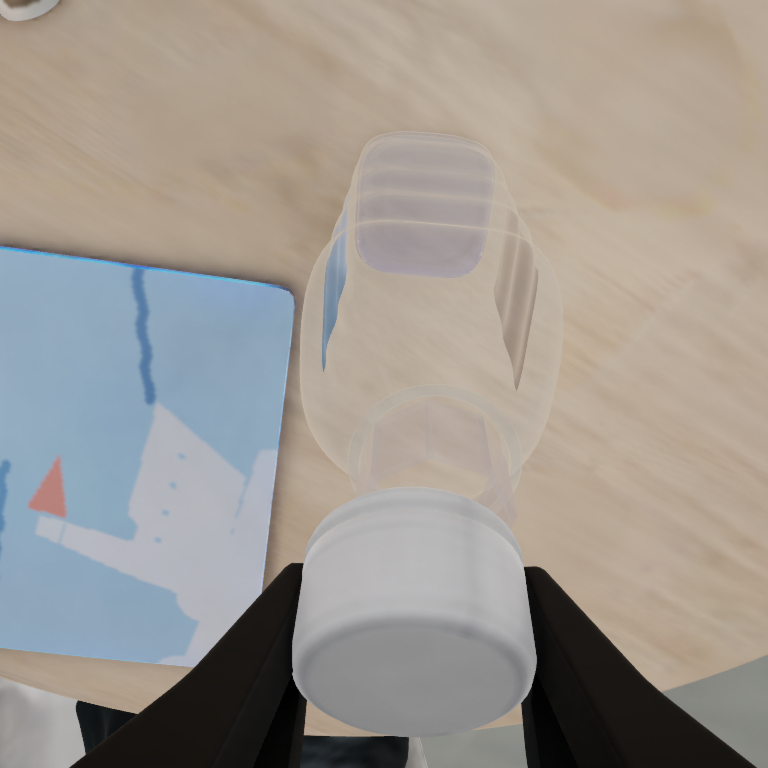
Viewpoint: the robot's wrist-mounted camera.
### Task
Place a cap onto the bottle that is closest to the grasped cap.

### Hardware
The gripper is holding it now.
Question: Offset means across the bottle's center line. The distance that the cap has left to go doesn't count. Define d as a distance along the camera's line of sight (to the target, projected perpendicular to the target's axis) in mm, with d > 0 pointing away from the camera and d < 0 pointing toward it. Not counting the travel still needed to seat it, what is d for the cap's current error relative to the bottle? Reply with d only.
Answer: -2

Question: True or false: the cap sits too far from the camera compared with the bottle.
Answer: False

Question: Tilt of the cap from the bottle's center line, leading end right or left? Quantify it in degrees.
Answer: Right, 1°

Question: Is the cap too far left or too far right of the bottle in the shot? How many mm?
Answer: Left, 3 mm

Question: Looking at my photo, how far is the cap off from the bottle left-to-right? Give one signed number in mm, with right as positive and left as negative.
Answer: -3 mm

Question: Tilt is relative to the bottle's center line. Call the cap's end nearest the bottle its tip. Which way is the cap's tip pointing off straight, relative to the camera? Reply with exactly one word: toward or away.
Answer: toward

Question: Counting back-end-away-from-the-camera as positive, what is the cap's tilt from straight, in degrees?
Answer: 11 degrees

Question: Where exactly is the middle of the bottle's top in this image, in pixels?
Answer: (434, 520)

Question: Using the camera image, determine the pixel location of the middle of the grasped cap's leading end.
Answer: (413, 551)

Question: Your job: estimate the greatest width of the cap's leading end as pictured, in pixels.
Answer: 205 px

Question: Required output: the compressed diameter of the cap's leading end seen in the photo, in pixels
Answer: 130 px

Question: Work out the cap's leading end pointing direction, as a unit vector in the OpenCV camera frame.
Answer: [0.04, -0.63, 0.78]

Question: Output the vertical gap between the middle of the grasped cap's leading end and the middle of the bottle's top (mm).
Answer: 9 mm

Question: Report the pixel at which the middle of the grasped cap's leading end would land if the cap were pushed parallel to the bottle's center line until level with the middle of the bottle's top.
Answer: (413, 512)

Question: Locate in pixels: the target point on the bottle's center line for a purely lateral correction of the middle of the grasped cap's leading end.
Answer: (436, 559)

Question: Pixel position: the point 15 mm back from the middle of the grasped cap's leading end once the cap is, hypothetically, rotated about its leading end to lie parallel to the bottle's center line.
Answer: (413, 626)

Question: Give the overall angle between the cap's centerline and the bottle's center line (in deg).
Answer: 11°
